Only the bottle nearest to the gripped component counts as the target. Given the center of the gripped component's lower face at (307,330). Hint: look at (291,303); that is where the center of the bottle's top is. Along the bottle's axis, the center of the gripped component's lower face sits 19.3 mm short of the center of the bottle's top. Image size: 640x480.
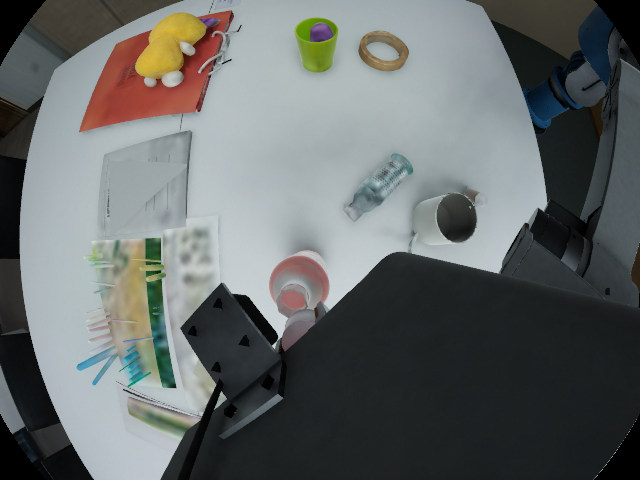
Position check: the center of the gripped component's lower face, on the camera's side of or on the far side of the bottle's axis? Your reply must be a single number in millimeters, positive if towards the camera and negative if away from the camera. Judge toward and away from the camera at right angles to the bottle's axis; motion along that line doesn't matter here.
-10.8
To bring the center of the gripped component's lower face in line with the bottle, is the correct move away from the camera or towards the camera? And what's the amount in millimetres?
towards, 10.8 mm
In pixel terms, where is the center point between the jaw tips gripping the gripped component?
(306,329)
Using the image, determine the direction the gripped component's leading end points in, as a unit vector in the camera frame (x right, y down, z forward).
[0.00, 0.02, 1.00]
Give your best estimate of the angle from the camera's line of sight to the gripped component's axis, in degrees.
20 degrees
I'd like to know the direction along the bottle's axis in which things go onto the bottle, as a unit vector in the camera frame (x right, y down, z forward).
[0.00, 0.01, 1.00]
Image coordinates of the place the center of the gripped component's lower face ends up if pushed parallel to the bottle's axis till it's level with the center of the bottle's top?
(308,322)
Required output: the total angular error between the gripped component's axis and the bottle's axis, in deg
1 degree
